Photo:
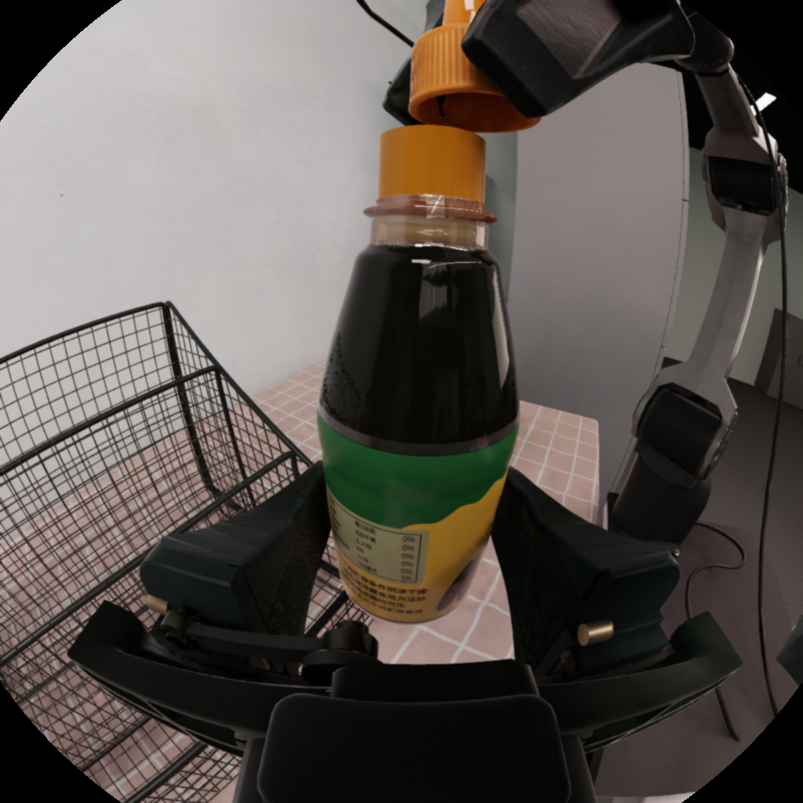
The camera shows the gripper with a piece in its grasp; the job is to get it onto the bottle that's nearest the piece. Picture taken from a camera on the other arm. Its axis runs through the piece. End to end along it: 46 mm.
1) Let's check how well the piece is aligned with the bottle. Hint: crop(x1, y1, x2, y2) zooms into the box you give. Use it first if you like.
crop(330, 0, 620, 290)
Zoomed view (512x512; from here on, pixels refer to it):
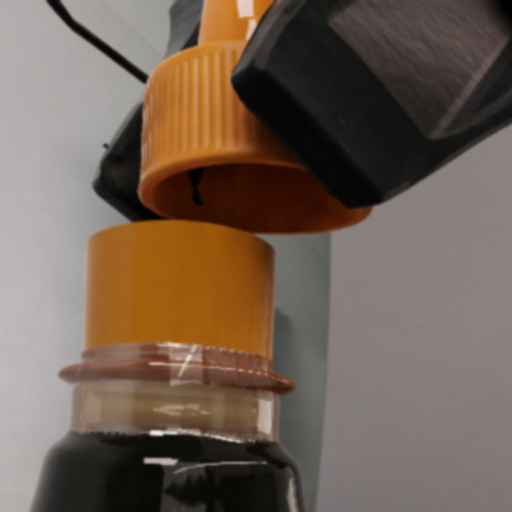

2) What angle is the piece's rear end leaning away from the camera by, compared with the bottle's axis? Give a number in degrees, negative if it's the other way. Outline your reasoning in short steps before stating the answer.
Lower end at [256, 202]
10 mm back along its center line: [255, 143]
If it were straight, that would be at [256, 144]
The difference has a component of 0.5 px toward the camera
At about 2.95 px/mm, that's 0.5 / 2.95 = 0.2 mm
Its rear end leans asin(0.2 / 10) = 1° that way, so its lower end points away from the camera
Final answer: -1
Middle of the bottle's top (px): [180, 249]
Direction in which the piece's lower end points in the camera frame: [-0.01, 0.88, 0.47]
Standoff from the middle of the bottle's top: 8.2 mm
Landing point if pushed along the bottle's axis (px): [255, 254]
